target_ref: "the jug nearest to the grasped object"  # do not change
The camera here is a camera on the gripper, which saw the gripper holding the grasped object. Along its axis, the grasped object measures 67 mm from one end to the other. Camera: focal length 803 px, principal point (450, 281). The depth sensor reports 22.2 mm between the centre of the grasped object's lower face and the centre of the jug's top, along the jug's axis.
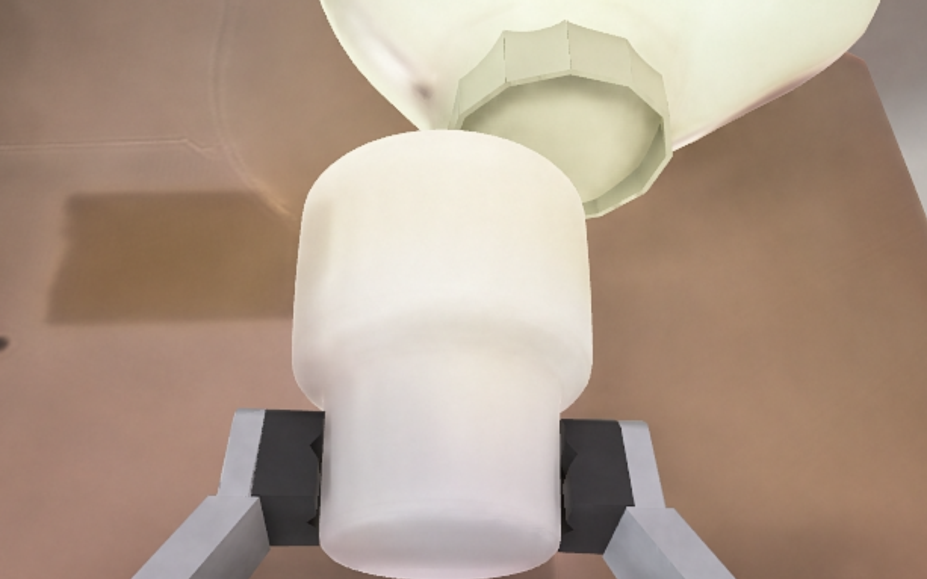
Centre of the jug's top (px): (558, 156)
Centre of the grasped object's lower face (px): (444, 225)
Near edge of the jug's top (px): (562, 69)
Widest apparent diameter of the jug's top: 230 px
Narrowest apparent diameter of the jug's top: 151 px
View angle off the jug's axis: 49°
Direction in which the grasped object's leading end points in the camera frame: [0.01, -0.83, 0.56]
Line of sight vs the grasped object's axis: 52°
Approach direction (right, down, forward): [0.01, -0.84, 0.54]
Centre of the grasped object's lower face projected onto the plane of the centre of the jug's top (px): (445, 145)
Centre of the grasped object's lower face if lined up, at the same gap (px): (564, 235)

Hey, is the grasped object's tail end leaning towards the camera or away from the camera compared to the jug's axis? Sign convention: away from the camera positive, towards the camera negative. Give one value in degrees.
-1

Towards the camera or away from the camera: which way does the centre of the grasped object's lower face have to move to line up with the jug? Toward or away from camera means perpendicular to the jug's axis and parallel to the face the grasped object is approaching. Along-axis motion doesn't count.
Away

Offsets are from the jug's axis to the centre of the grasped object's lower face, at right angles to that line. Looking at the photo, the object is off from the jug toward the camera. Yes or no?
Yes

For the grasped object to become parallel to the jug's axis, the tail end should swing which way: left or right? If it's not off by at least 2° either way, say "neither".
neither
